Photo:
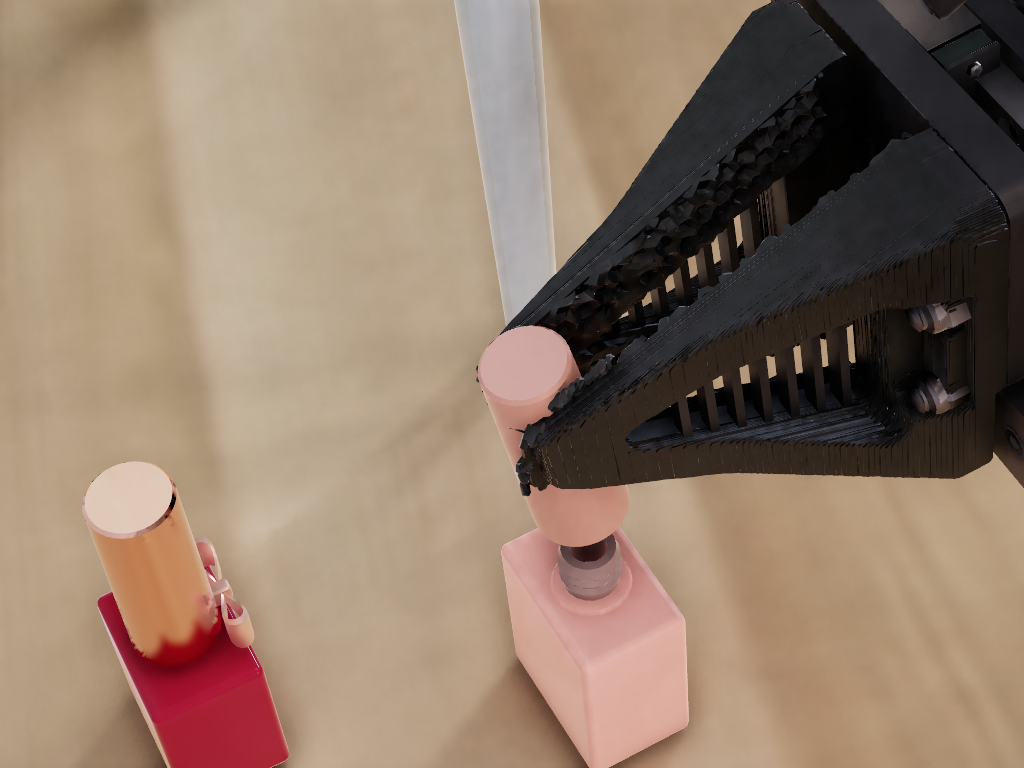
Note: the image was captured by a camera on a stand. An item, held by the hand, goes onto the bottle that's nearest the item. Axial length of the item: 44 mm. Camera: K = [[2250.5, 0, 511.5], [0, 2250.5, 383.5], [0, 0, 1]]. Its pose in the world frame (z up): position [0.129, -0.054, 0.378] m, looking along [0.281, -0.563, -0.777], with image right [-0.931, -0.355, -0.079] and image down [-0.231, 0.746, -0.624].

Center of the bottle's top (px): (588, 546)
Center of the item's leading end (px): (580, 503)
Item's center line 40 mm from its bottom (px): (529, 376)
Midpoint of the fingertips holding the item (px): (508, 427)
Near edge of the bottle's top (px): (590, 570)
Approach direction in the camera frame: [0.08, 0.62, 0.78]
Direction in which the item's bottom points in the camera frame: [0.23, 0.55, 0.80]
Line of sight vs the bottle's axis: 35 deg
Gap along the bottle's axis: 10 mm
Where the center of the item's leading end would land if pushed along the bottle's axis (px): (584, 537)
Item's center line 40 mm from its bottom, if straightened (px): (566, 357)

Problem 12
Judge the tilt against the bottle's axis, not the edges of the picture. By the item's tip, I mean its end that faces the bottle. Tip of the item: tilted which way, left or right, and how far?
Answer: 9° to the right

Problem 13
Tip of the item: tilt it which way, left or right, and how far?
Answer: 9° to the left

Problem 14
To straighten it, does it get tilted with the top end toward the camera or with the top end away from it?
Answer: Top away

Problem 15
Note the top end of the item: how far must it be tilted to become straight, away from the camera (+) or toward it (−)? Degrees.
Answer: 4°

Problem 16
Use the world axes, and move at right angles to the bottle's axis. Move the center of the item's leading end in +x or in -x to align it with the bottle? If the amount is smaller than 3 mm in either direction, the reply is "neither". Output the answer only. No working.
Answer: neither

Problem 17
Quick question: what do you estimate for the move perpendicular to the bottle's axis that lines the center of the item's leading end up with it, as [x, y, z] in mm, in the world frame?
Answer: [-1.3, 1.5, 0.0]

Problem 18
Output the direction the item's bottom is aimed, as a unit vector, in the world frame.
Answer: [-0.12, -0.13, -0.99]

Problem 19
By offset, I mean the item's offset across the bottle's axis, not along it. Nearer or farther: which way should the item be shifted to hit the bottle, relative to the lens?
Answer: Nearer

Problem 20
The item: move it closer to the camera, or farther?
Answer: Closer
